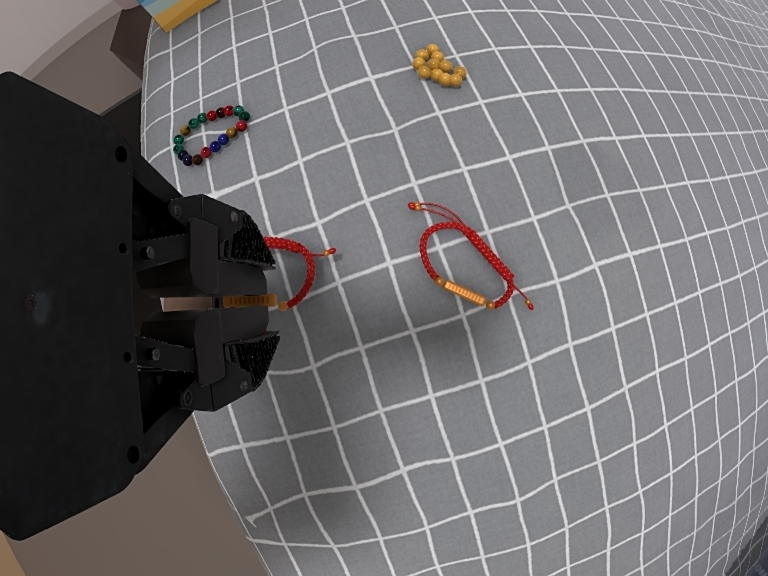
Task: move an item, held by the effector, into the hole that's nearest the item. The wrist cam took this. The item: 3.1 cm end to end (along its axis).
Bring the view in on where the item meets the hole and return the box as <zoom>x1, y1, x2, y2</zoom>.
<zoom>180, 260, 280, 360</zoom>
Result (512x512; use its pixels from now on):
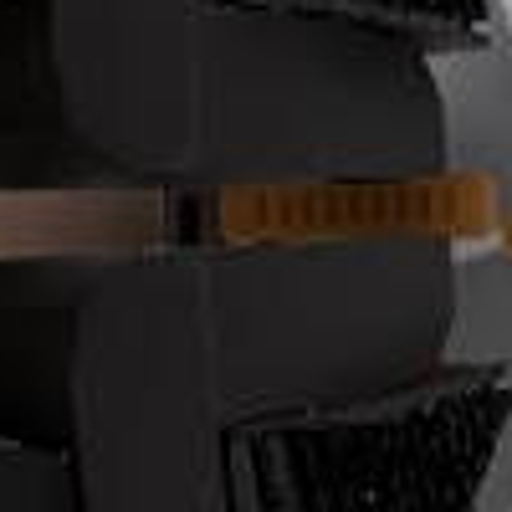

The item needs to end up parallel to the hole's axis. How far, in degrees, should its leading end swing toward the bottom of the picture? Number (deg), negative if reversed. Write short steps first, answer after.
Leading end at (222, 212)
30 mm back along its center line: (489, 204)
If it were straight, that would be at (474, 208)
The difference has a component of 4.4 px toward the top of the picture
At about 9.34 px/mm, that's 4.4 / 9.34 = 0.5 mm
Its tail end leans asin(0.5 / 30) = 1° that way, so its leading end points toward the bottom of the picture
Answer: -1

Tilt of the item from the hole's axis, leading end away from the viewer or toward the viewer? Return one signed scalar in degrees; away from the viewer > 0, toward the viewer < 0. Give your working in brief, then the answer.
If it were straight, the item would be seen about 63° from end-on
It's seen about 82° from end-on
Its tail end leans 82 - 63 = 19° away from the viewer, so its leading end points toward the viewer
Answer: -19

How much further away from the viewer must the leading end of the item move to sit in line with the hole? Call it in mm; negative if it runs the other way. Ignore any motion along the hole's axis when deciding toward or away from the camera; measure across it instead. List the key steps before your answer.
Leading end at (222, 212), hole at (189, 233)
Gap along the axis ≈ 4.4 mm
Pushed straight in, it lands at (187, 212)
Its miss has a component of 0.9 px toward the viewer
Scale that way ≈ 4.17 px/mm
Offset = 0.9 / 4.17 = 0.2 mm
Answer: 0.2

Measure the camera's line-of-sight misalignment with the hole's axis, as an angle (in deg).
62°

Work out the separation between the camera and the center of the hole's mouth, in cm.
21.1 cm

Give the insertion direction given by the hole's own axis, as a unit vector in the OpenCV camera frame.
[-1.00, 0.02, 0.03]

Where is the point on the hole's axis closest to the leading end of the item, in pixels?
(223, 233)
